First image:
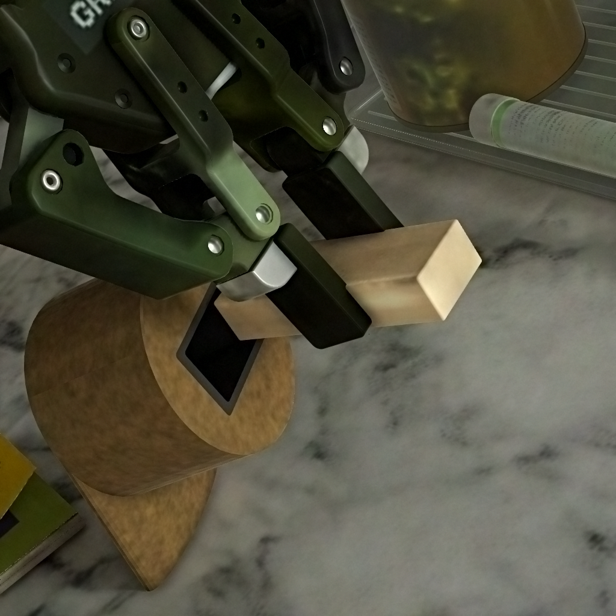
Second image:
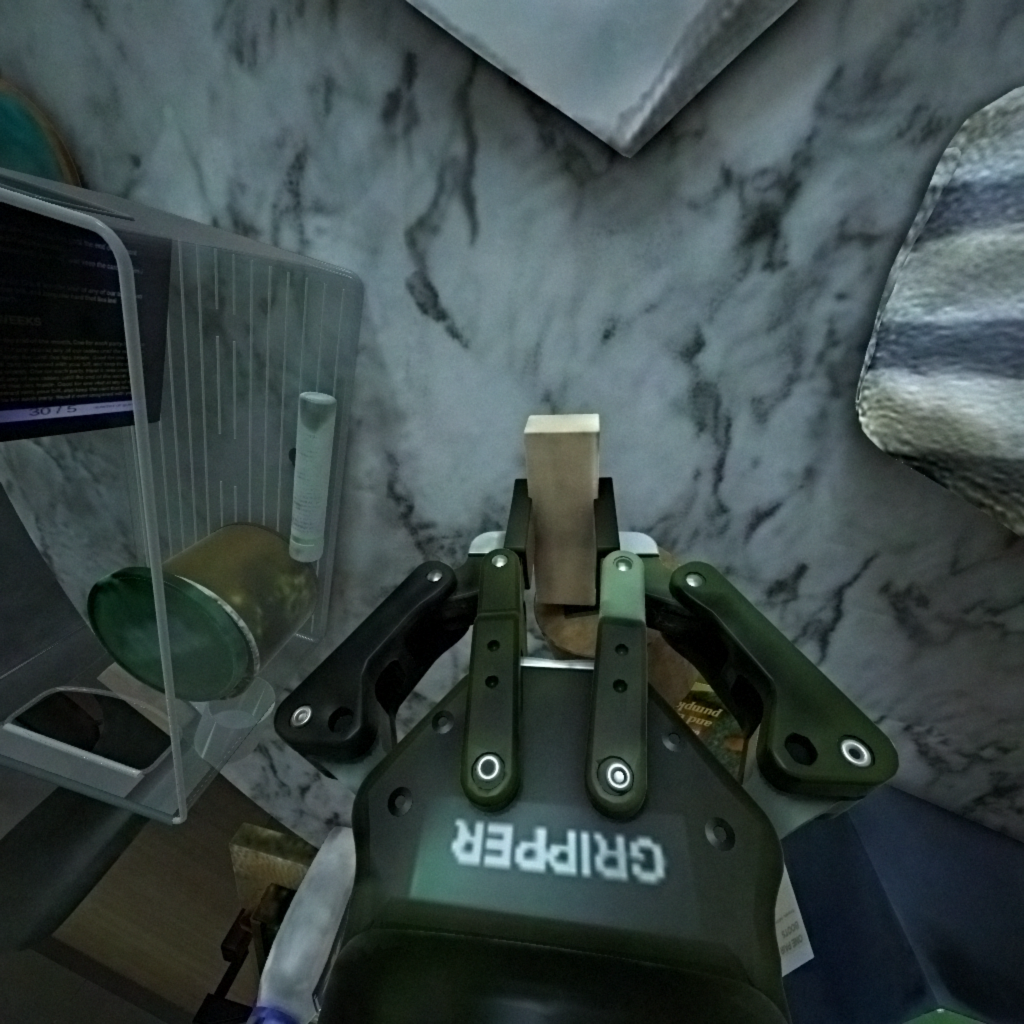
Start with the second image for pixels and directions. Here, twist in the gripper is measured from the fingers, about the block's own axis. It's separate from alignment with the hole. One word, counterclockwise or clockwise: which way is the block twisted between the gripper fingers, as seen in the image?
clockwise
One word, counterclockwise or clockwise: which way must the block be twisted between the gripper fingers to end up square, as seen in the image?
counterclockwise
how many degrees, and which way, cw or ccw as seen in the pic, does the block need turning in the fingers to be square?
1.8° ccw
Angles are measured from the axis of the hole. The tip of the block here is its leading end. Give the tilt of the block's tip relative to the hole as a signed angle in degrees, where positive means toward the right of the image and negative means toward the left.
-15.2°
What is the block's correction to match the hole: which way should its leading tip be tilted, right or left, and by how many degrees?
Right, 15.2 degrees
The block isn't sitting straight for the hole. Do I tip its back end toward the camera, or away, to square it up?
Toward
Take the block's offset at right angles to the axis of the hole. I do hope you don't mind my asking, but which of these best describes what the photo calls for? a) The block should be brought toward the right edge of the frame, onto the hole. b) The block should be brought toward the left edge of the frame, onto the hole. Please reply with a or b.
a
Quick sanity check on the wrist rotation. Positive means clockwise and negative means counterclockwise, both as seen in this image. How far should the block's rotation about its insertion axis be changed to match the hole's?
-1.9°
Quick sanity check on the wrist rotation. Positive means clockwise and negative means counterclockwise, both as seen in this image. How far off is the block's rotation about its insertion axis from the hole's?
1.9°
